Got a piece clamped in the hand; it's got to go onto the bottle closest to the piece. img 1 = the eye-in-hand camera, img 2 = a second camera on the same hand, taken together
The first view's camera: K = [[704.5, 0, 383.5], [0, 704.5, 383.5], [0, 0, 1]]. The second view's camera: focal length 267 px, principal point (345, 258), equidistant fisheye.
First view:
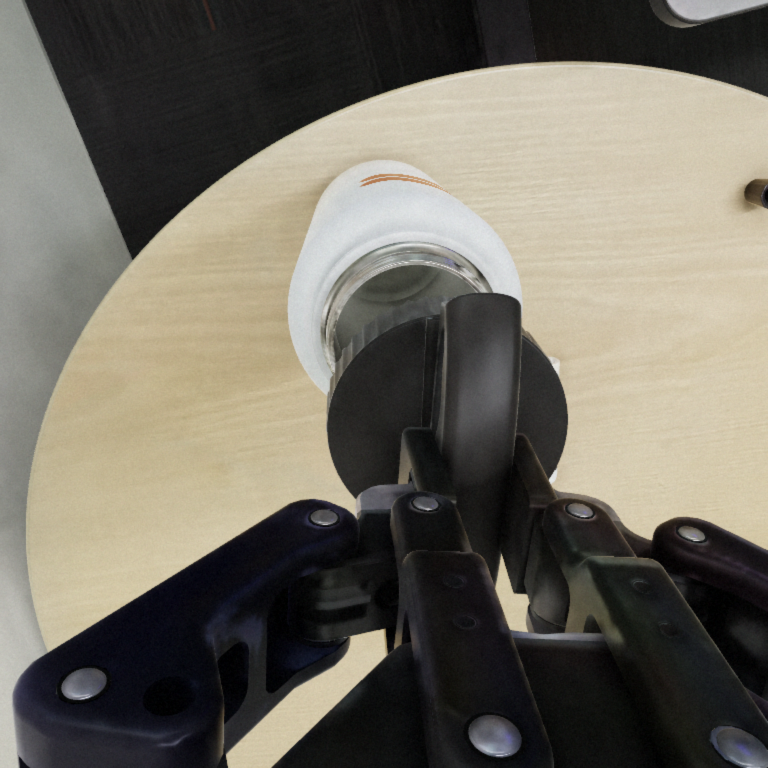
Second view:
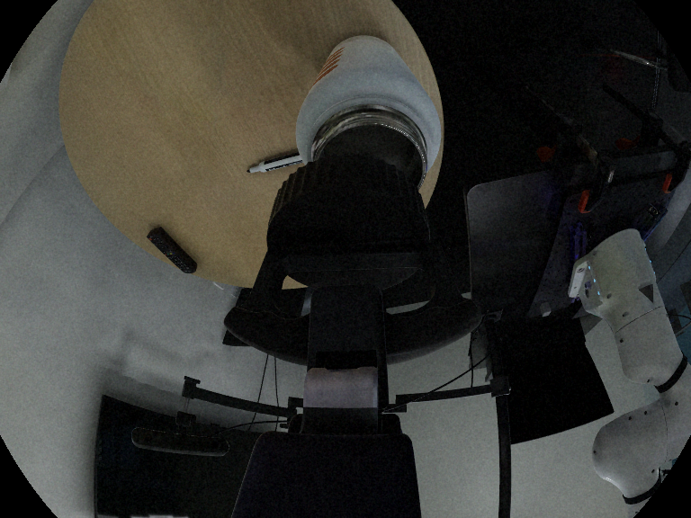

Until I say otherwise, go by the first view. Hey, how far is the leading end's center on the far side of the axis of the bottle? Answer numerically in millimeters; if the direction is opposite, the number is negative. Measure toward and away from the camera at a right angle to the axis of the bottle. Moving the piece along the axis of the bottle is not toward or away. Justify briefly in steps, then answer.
The first view: leading end at (440, 404), bottle at (414, 345)
The second view: leading end at (348, 218), bottle at (370, 173)
Let g be the gap along the axis, d the offset away from the first view's camera, and s the offset to the right in the first view
s ≈ 2.4 mm
In the first view it looks 19.7 mm out along the axis: 0.32 g + 0.95 d - 0.01 s = 19.7
In the second view it looks 20.1 mm out along the axis: 0.58 g + 0.3 d + 0.76 s = 20.1
Solving: g = 25.2 mm, d = 12.3 mm
=> 12.3

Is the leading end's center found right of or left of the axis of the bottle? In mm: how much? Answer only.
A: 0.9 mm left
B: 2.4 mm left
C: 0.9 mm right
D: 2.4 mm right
D

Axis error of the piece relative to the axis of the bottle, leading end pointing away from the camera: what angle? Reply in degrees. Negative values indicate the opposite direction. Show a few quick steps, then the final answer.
Leading end at (440, 404)
50 mm back along its center line: (463, 480)
If it were straight, that would be at (465, 484)
The difference has a component of 4.7 px towards the camera
At about 3.64 px/mm, that's 4.7 / 3.64 = 1.3 mm
Its rear end leans asin(1.3 / 50) = 1° that way, so its leading end points away from the camera
=> 1
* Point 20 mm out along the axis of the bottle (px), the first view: (420, 365)
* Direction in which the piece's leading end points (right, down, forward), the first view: [-0.04, -0.34, 0.94]
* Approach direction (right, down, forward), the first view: [-0.05, -0.36, 0.93]
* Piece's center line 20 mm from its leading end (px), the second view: (348, 252)
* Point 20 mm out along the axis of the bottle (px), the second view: (371, 198)
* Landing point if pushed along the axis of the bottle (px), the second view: (350, 184)
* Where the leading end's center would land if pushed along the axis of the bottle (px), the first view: (430, 375)
